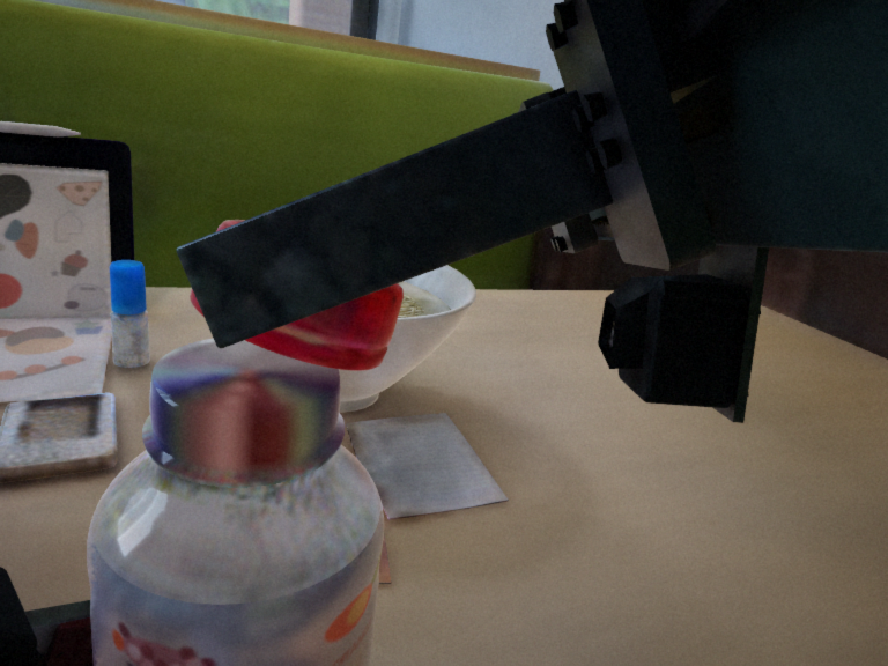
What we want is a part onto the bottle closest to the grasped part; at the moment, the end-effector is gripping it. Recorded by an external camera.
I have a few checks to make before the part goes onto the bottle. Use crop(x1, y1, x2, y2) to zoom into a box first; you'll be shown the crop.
crop(60, 190, 480, 610)
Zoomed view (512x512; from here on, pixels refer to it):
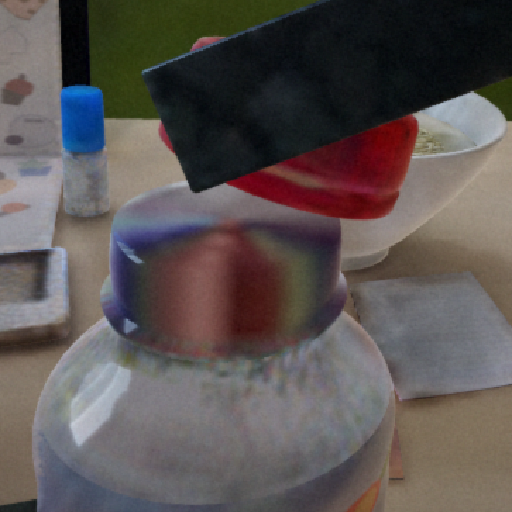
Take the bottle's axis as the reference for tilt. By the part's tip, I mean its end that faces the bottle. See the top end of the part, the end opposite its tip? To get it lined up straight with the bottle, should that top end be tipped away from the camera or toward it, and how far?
Toward the camera, 7 degrees.
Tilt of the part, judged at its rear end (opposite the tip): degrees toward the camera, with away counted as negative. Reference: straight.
-7°
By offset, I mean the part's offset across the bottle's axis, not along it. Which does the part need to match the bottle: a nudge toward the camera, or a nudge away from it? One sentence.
It needs a nudge toward the camera.
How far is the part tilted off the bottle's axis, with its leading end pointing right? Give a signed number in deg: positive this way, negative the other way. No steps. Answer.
-17
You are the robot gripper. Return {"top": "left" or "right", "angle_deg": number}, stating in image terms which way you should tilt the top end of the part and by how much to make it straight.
{"top": "left", "angle_deg": 17}
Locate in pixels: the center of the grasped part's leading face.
[280, 169]
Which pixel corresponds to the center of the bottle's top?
[231, 219]
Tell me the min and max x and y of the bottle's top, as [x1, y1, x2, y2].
[110, 177, 341, 272]
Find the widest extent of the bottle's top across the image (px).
231 px
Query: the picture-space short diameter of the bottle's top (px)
95 px
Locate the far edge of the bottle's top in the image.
[235, 177]
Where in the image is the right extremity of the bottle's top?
[342, 221]
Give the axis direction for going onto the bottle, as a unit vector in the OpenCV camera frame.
[-0.14, 0.92, 0.36]
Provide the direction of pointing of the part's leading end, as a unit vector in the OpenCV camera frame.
[-0.38, 0.91, 0.16]
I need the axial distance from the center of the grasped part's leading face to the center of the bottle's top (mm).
6 mm
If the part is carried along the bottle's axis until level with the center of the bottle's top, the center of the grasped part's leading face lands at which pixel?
[278, 202]
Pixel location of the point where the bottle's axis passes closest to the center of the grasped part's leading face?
[232, 184]
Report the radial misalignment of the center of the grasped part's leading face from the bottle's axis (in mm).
11 mm
